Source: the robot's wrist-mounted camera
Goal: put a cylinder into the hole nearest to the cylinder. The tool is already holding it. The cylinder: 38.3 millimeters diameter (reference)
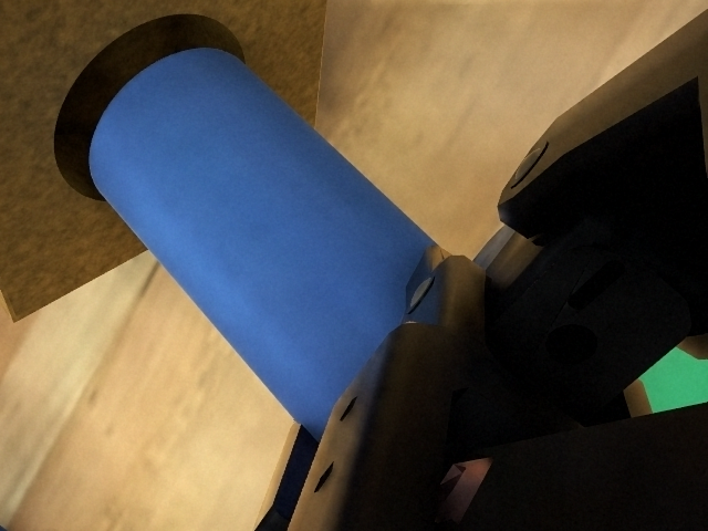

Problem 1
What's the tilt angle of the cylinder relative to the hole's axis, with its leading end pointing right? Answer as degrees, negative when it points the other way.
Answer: +1
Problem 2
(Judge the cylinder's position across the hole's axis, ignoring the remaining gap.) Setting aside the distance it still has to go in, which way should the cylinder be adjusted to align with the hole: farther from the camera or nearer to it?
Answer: Nearer
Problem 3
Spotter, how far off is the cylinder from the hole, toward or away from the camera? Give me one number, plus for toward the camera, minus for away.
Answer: -3.8 mm
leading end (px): [173, 128]
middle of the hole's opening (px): [156, 113]
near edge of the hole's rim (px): [97, 54]
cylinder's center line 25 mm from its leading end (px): [248, 207]
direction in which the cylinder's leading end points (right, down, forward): [-0.65, -0.65, 0.39]
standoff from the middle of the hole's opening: 2.4 mm
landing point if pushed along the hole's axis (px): [166, 121]
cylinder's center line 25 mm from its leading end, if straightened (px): [249, 205]
